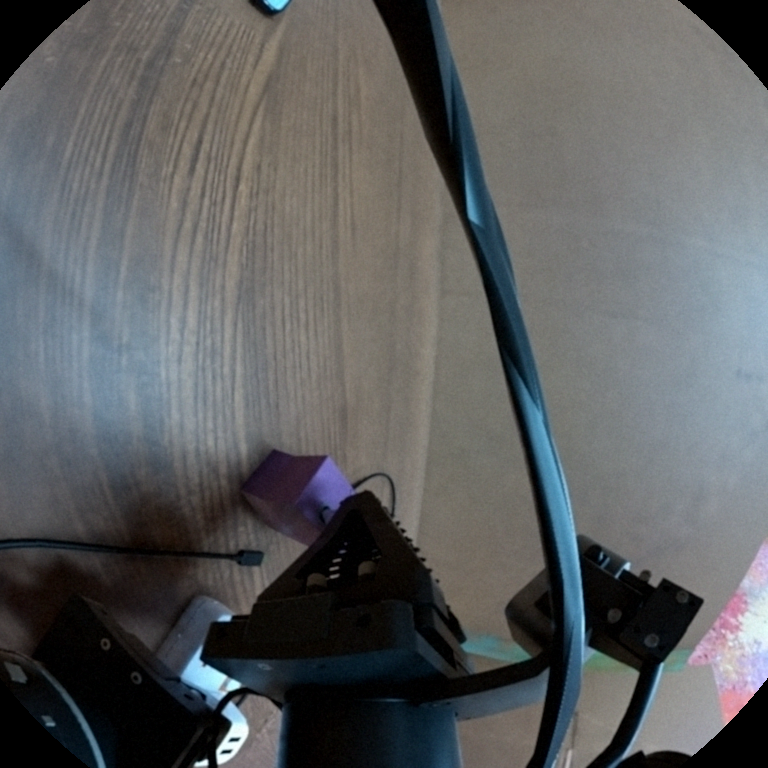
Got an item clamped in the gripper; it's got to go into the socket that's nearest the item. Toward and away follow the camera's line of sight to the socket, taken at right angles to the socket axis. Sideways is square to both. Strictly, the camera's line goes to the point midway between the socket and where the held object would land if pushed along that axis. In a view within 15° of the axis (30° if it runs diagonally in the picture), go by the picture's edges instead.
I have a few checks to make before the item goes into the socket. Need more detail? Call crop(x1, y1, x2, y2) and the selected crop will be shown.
crop(270, 470, 370, 570)
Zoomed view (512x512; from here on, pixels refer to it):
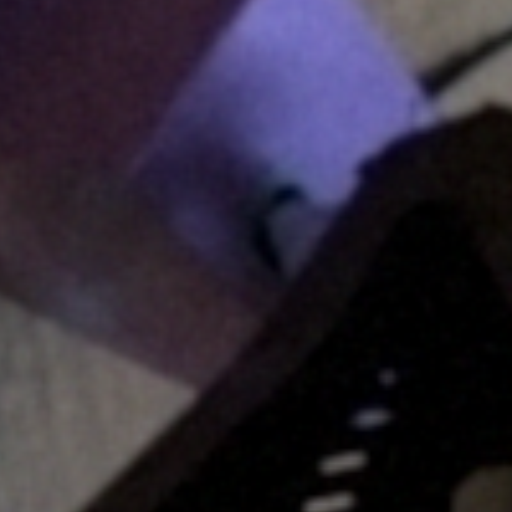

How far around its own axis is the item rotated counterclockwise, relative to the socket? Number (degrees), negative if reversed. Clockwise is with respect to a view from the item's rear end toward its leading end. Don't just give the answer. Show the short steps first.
Across its leading end, its midline runs from [279, 208] to [312, 298]
Matched to the socket, that would run from [267, 221] to [324, 285]
So it's rolled about 22° clockwise
Answer: -22

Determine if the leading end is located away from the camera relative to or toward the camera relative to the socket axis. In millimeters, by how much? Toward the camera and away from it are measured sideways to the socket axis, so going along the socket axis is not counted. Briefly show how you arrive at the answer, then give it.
Leading end at [296, 254], socket at [307, 253]
Gap along the axis ≈ 1.4 mm
Pushed straight in, it lands at [287, 252]
Its miss has a component of 20.2 px toward the camera
Scale that way ≈ 6.24 px/mm
Offset = 20.2 / 6.24 = 3.2 mm
Answer: 3.2 mm toward

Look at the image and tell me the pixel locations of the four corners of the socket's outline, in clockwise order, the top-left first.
[287, 173], [365, 264], [327, 330], [245, 241]

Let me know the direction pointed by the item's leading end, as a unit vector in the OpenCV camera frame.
[-0.82, 0.16, 0.55]

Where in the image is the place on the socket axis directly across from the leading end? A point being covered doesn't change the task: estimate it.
[316, 254]
